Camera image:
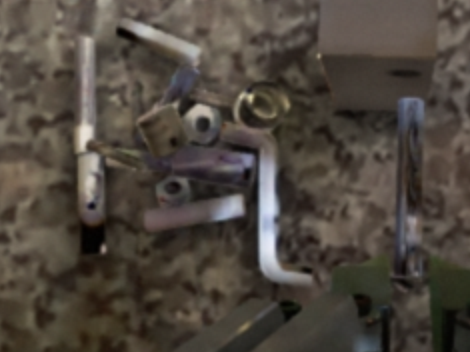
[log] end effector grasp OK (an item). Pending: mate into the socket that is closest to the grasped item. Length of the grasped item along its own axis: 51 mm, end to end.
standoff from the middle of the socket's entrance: 6.8 mm
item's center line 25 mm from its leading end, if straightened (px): (408, 192)
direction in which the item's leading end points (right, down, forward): [0.03, -0.97, 0.26]
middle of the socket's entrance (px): (404, 73)
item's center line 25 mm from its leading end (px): (409, 192)
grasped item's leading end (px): (411, 100)
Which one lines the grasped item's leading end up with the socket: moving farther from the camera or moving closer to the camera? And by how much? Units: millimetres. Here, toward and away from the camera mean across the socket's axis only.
Unclear from this view: probably between 6.0 mm closer and 5.0 mm farther. A closer look or another angle would help.
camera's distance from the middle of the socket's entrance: 23.7 cm
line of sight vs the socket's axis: 77°
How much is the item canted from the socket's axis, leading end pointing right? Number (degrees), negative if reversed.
0
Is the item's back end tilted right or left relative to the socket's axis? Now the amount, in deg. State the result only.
0°
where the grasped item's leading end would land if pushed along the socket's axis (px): (411, 75)
